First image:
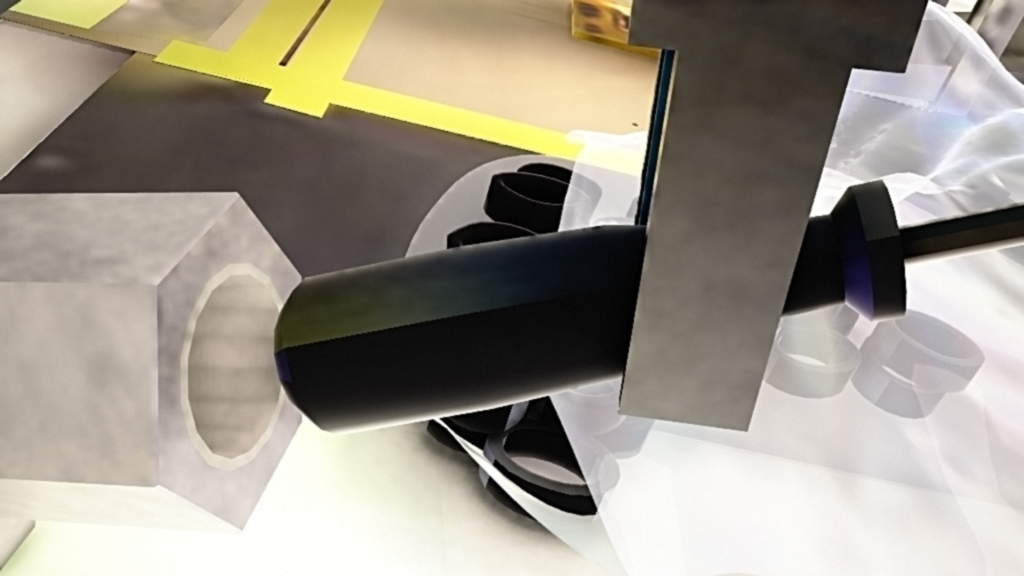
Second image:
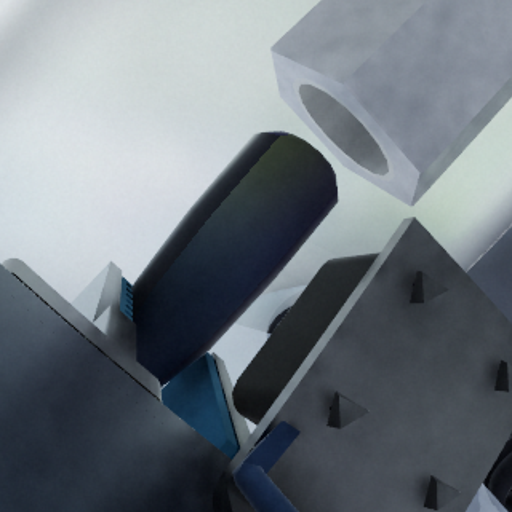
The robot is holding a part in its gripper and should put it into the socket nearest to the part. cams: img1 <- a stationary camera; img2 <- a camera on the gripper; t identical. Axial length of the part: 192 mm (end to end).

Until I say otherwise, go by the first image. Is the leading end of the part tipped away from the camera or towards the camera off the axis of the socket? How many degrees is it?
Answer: Away, 7.3°
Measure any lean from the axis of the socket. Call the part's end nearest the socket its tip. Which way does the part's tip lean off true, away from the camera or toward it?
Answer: Away
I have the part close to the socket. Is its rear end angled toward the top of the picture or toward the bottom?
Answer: Top
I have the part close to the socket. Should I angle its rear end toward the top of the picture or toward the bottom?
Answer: Bottom
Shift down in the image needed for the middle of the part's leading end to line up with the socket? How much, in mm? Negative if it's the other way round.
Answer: 1.5
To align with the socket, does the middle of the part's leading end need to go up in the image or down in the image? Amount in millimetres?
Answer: Down, 1.5 mm
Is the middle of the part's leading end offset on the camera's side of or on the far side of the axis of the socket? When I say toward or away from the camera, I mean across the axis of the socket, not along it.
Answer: Camera's side
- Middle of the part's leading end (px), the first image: (307, 357)
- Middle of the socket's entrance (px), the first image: (241, 364)
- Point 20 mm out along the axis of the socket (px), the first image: (352, 368)
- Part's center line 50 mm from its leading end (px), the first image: (605, 300)
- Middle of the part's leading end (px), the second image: (305, 160)
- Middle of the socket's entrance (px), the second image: (343, 130)
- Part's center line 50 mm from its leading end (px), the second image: (181, 310)
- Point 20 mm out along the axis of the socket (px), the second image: (291, 184)
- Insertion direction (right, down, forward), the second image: [0.69, -0.72, 0.13]
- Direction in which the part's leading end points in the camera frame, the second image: [0.59, -0.73, 0.34]
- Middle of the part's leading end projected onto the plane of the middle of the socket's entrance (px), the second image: (342, 122)
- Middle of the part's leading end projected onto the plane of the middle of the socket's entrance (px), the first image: (228, 355)
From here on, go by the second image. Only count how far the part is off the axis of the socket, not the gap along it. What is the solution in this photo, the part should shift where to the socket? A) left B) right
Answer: B
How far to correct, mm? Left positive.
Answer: -1.7 mm
